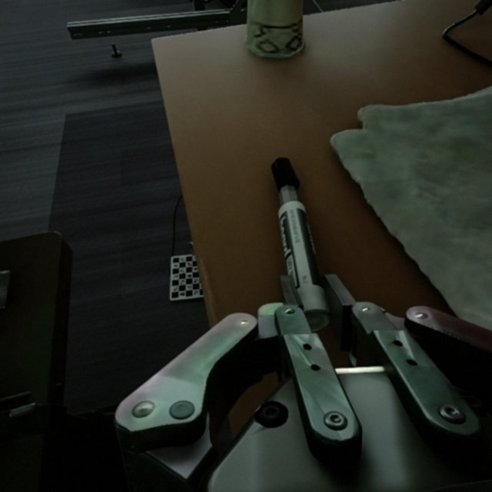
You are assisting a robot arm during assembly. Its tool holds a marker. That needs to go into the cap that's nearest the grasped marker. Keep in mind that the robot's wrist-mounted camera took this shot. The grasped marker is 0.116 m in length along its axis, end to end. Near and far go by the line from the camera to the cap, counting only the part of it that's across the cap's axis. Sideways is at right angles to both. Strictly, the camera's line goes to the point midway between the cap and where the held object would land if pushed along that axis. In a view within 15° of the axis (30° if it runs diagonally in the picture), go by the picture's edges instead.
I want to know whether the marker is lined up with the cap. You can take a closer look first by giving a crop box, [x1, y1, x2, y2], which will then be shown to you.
[250, 140, 350, 240]
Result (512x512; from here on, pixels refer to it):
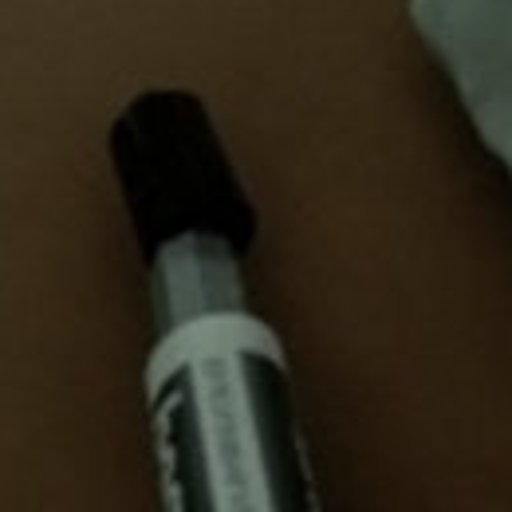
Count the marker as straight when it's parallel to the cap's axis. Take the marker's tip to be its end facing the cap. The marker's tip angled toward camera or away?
away
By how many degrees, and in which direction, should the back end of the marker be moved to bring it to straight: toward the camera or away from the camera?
16°, away from the camera
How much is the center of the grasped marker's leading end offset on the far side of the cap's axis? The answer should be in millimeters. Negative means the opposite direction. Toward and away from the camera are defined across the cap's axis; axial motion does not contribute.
1.2
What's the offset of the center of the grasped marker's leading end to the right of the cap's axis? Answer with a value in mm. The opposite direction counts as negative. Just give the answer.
-2.2
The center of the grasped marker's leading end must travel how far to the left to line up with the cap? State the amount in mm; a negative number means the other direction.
-2.2
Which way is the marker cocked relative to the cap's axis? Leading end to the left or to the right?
right
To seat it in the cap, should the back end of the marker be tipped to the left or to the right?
right
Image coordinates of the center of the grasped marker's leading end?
(195, 269)
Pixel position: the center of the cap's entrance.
(200, 241)
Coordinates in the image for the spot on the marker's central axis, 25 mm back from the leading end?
(214, 368)
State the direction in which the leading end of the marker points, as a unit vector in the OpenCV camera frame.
[-0.01, -0.66, 0.75]
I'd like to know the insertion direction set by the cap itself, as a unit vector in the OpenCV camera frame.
[-0.20, -0.80, 0.56]
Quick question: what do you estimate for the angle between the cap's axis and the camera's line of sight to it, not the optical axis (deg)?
48
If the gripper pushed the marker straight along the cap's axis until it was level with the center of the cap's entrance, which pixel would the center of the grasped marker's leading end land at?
(188, 252)
